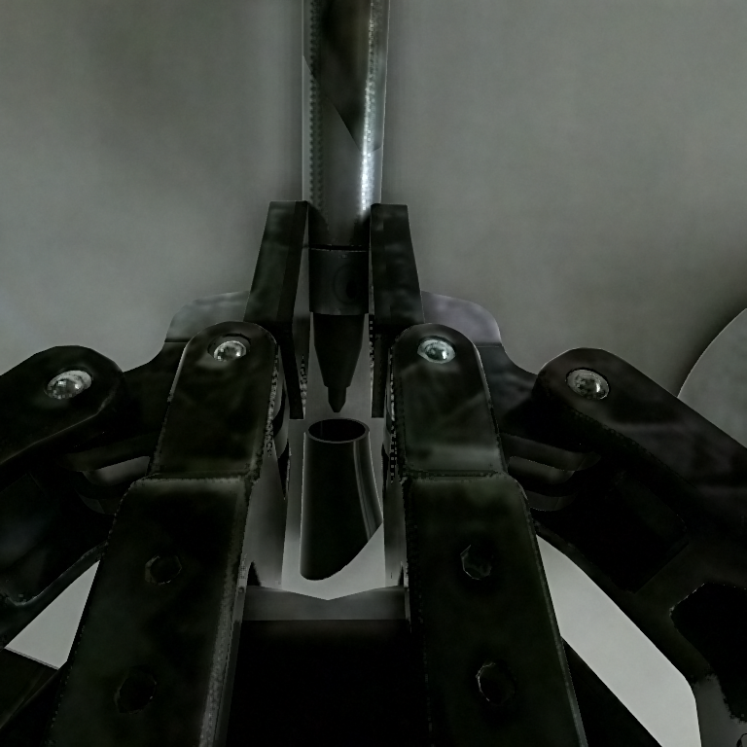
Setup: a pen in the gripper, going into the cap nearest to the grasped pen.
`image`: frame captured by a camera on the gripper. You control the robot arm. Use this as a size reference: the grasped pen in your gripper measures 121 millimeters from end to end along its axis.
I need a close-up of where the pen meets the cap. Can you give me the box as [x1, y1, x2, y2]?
[230, 310, 450, 530]
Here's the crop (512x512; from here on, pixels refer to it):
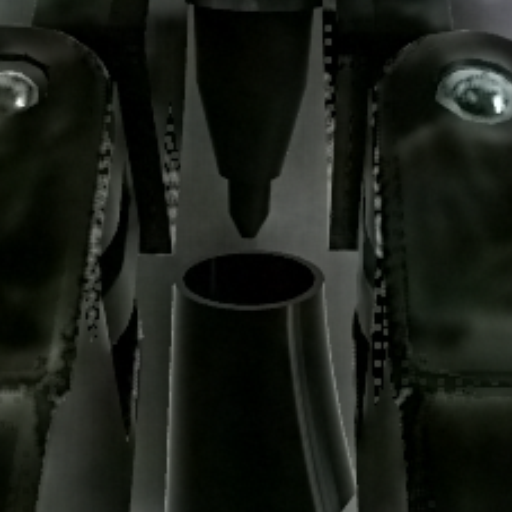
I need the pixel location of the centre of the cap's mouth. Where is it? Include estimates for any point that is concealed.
x=249, y=278
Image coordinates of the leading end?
x=248, y=238
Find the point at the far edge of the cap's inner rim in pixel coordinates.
x=249, y=253
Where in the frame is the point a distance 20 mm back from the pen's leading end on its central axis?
x=253, y=34
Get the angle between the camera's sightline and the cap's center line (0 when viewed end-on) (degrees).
66.8°
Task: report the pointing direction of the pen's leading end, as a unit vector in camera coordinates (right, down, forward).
[-0.04, 0.95, 0.31]
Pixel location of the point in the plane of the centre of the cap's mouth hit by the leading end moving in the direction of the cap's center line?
x=248, y=308
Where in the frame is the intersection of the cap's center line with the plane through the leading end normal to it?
x=249, y=211
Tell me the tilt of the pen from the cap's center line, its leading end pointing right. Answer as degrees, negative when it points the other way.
-1.0
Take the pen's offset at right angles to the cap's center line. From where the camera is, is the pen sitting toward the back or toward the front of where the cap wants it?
front
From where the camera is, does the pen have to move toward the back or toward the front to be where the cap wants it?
back
